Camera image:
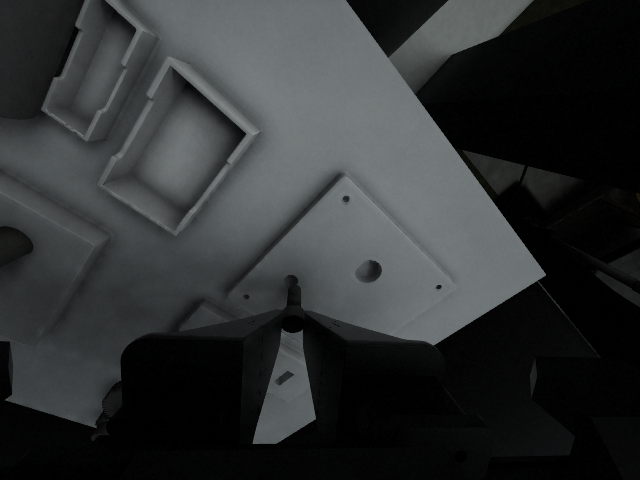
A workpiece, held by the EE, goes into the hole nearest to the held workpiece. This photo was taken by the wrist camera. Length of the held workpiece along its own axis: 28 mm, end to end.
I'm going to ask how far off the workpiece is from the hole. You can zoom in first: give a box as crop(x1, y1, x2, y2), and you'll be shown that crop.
crop(230, 240, 330, 340)
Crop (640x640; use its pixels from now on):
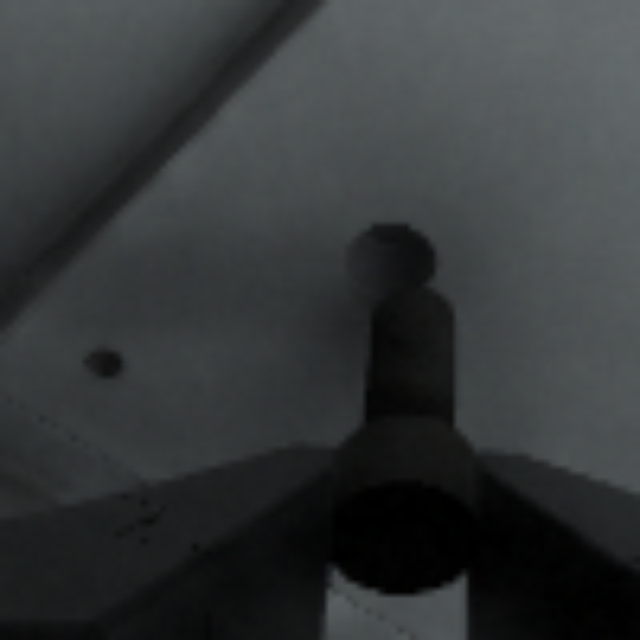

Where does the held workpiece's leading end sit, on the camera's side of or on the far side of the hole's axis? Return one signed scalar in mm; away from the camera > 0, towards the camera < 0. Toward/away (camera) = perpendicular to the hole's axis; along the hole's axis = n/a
+3

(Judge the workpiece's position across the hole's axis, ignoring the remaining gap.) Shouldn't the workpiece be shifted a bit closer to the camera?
Yes

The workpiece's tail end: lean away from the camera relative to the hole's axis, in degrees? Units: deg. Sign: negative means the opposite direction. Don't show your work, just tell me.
-1
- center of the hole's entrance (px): x=390, y=262
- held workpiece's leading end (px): x=414, y=321
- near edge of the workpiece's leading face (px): x=417, y=286
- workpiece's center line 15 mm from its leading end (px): x=408, y=428
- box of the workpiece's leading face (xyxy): [371, 286, 456, 354]
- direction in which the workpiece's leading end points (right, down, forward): [-0.06, -0.44, 0.89]
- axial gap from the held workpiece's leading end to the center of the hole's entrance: 6 mm
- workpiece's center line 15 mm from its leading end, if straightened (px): x=406, y=431
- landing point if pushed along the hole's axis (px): x=416, y=285
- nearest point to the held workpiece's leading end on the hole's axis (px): x=386, y=297
